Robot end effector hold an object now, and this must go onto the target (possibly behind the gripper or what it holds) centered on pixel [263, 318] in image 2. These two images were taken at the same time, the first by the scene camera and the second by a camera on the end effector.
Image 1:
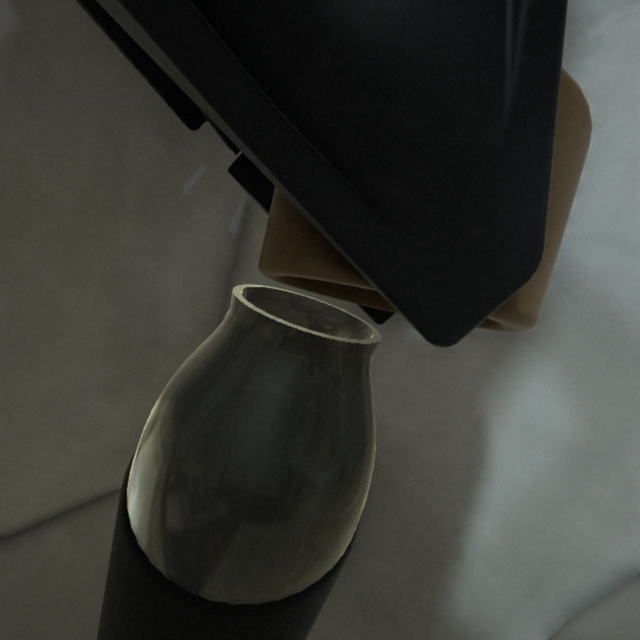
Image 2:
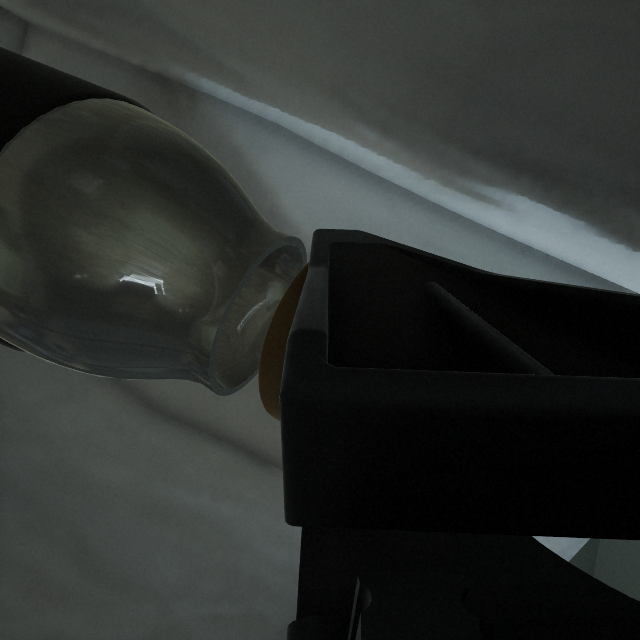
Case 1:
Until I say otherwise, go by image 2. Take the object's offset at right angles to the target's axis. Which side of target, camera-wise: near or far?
Far.
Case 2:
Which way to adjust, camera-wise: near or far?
Near.
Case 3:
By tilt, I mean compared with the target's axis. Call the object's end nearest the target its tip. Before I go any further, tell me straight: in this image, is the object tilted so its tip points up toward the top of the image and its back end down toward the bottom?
No
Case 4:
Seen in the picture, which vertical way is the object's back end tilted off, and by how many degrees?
Up, 2°
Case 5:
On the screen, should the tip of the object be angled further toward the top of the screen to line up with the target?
Yes
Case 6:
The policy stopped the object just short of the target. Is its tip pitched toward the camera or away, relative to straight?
Its tip is pitched away from the camera.
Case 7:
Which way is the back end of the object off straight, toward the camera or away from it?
Toward the camera, by 12°.
